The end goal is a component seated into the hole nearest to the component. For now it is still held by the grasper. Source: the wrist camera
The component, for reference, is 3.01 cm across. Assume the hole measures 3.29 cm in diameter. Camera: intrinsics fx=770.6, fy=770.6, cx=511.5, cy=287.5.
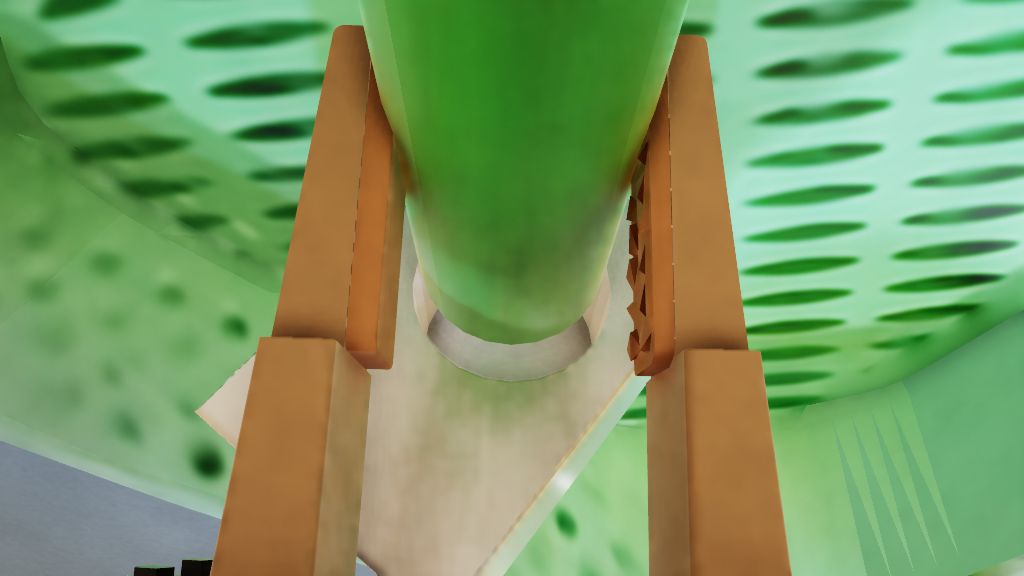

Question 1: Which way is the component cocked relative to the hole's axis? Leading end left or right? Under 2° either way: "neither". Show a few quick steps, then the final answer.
Leading end at (512, 257)
50 mm back along its center line: (519, 56)
If it were straight, that would be at (524, 30)
The difference has a component of 3.4 px left
At about 9.42 px/mm, that's 3.4 / 9.42 = 0.4 mm
Its back end leans asin(0.4 / 50) = 0° that way
Final answer: neither
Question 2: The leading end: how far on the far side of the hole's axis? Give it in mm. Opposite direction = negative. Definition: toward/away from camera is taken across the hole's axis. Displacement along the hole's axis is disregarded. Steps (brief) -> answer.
Leading end at (512, 257), hole at (512, 287)
Gap along the axis ≈ 3.8 mm
Pushed straight in, it lands at (511, 268)
Its miss has a component of 19.5 px away from the camera
Scale that way ≈ 5.26 px/mm
Offset = 19.5 / 5.26 = 3.7 mm
Final answer: 3.7
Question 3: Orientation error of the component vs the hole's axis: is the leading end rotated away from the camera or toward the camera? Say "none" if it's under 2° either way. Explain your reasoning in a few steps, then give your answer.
If it were straight, the component would be seen about 29° from end-on
It's seen about 25° from end-on
Its back end leans 29 - 25 = 4° toward the camera, so its leading end points away from the camera
Final answer: Away
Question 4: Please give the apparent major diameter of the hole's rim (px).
198
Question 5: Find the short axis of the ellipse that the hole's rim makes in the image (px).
177
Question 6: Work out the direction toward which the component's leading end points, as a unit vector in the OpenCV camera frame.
[-0.01, 0.39, 0.92]
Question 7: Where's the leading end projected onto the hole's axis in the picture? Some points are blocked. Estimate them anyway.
(512, 277)
